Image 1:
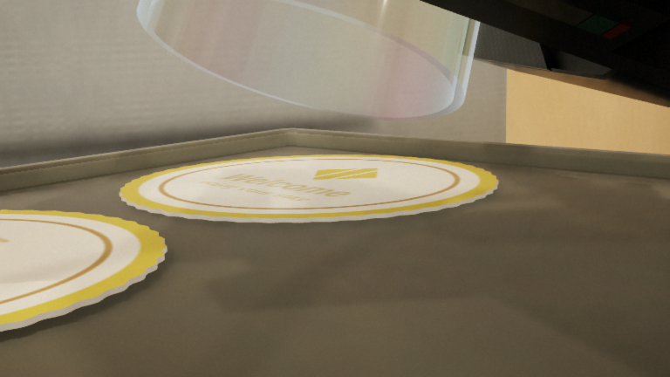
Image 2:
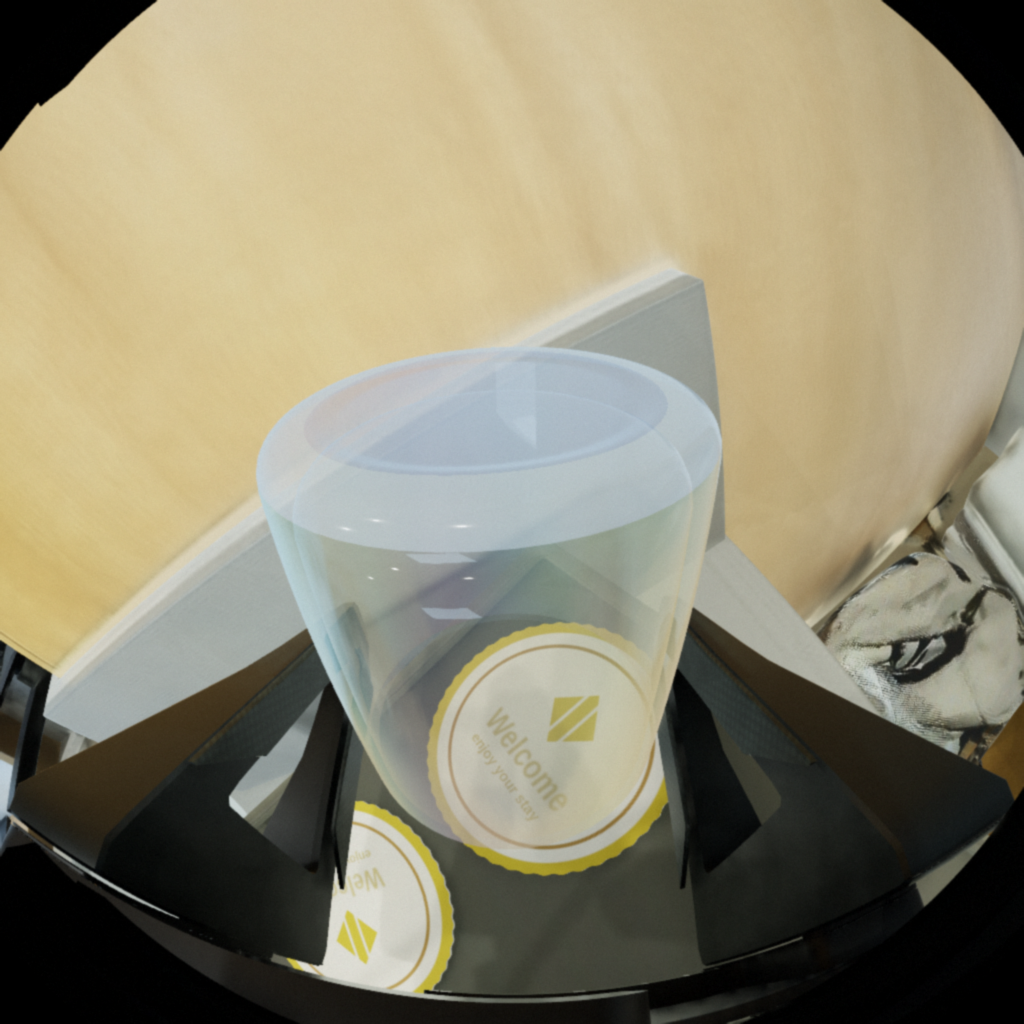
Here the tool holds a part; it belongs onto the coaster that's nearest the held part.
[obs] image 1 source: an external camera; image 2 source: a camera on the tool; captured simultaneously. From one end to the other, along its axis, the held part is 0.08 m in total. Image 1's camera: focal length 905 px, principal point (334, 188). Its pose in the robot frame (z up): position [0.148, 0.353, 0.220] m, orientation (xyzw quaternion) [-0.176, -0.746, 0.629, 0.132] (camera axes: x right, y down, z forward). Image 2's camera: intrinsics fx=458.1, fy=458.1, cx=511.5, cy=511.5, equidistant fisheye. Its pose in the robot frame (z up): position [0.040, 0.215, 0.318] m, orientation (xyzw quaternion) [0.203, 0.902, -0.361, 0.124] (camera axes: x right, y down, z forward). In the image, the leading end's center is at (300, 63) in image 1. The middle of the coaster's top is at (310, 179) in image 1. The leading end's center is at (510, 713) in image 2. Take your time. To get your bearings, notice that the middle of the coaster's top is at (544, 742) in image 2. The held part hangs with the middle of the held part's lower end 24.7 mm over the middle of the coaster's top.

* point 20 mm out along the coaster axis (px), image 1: (307, 86)
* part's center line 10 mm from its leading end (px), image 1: (312, 20)
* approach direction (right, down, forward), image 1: [0.02, 0.98, 0.17]
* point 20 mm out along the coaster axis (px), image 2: (520, 729)
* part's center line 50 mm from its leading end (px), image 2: (496, 558)
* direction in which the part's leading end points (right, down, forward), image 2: [0.04, 0.84, 0.54]
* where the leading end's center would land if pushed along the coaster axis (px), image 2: (541, 733)
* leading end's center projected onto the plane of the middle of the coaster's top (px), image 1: (304, 177)

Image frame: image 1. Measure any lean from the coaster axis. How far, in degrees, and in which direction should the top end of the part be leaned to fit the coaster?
16.3° to the left

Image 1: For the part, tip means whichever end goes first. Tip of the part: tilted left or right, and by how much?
Left by 16.3°

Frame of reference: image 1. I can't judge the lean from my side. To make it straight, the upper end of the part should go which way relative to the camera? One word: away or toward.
toward

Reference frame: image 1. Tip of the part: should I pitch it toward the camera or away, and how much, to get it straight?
Away, 19.6°

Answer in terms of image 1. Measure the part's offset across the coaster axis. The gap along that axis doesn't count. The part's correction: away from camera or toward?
Toward the camera.

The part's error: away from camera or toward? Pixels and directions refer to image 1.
Away from the camera.
